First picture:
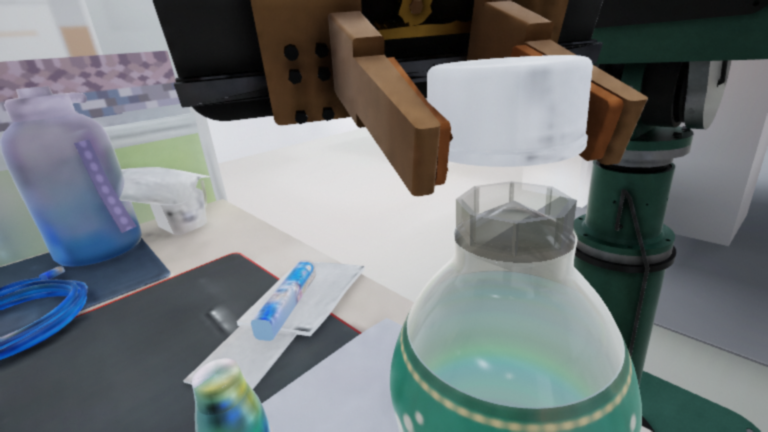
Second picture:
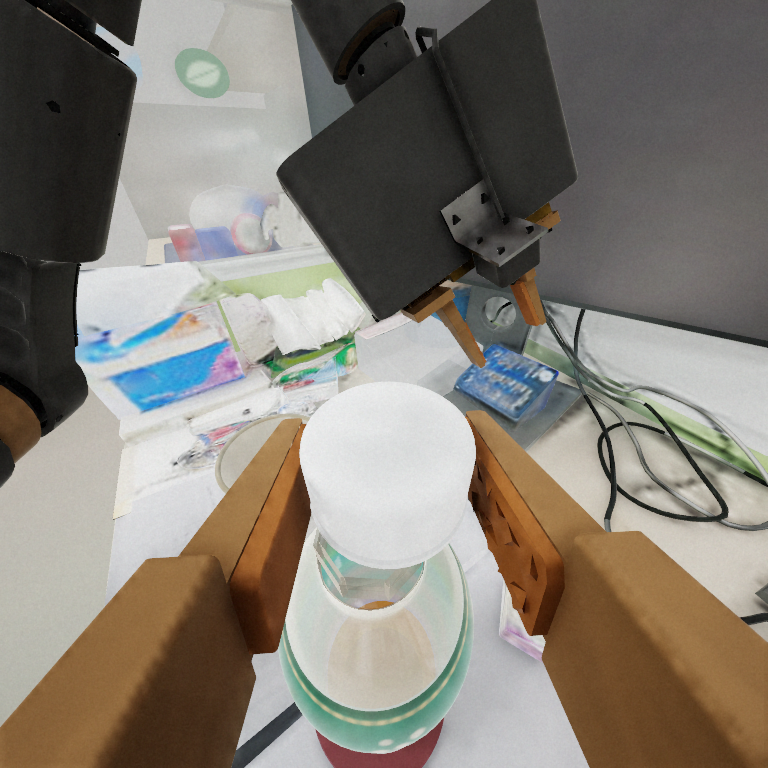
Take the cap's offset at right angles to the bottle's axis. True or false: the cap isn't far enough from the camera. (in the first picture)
True

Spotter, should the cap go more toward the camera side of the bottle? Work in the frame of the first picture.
No

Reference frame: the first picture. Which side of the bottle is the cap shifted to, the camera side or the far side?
The camera side, 3.4 mm.

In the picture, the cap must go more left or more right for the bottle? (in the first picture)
More right

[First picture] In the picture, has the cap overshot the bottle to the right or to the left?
It has overshot to the left.
